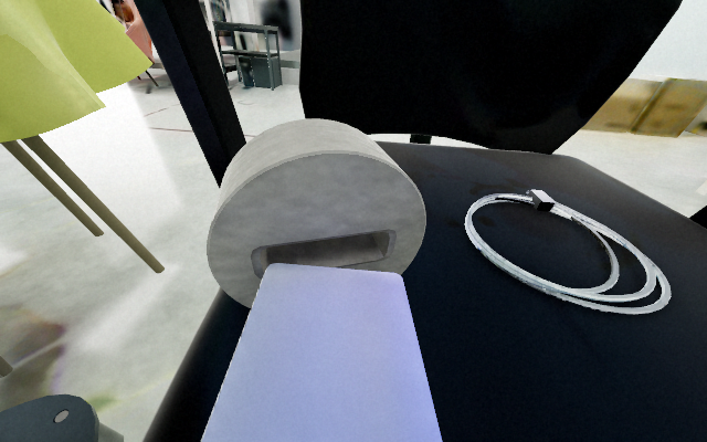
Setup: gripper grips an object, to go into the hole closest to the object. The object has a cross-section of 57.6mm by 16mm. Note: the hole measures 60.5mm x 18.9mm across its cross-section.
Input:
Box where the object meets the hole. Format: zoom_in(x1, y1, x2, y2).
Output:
zoom_in(180, 122, 500, 442)
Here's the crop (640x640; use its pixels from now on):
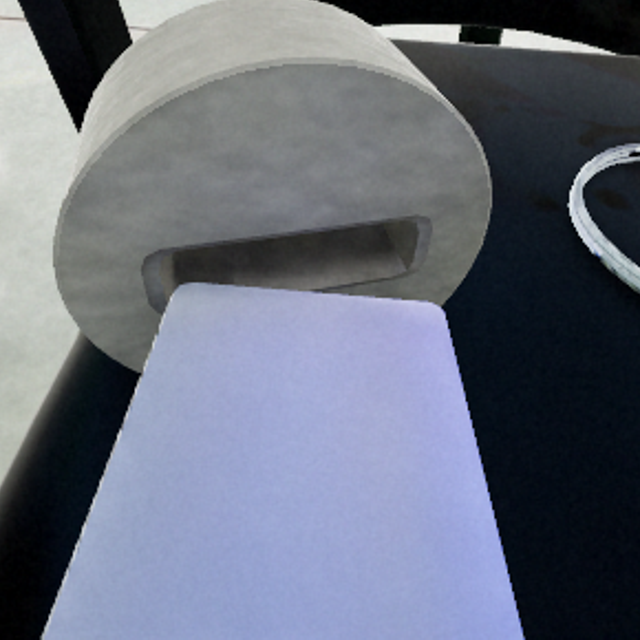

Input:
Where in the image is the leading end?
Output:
x=310, y=310

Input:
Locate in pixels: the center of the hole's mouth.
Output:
x=297, y=264

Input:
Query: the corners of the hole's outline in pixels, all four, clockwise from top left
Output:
x=155, y=253, x=422, y=217, x=410, y=273, x=168, y=313

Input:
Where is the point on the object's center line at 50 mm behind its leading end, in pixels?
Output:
x=295, y=591

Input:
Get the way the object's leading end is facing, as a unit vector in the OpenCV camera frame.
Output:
[-0.02, -0.56, 0.83]

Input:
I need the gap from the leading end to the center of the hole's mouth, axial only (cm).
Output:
1.28 cm

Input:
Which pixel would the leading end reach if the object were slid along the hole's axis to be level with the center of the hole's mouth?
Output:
x=298, y=269

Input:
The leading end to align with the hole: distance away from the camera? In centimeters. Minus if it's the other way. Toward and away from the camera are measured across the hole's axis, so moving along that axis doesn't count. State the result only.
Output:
-0.16

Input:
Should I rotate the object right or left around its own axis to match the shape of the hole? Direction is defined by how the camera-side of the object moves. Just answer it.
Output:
left

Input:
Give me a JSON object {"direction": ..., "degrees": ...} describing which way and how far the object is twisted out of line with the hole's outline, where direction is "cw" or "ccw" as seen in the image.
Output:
{"direction": "cw", "degrees": 4.3}

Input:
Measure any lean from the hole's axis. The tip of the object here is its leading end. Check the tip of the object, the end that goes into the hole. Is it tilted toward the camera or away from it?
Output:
Away from it

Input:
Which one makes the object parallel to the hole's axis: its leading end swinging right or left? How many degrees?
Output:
left, 14.3°

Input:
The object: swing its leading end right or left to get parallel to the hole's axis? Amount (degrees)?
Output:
left, 14.3°

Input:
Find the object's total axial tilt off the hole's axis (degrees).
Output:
15.4°
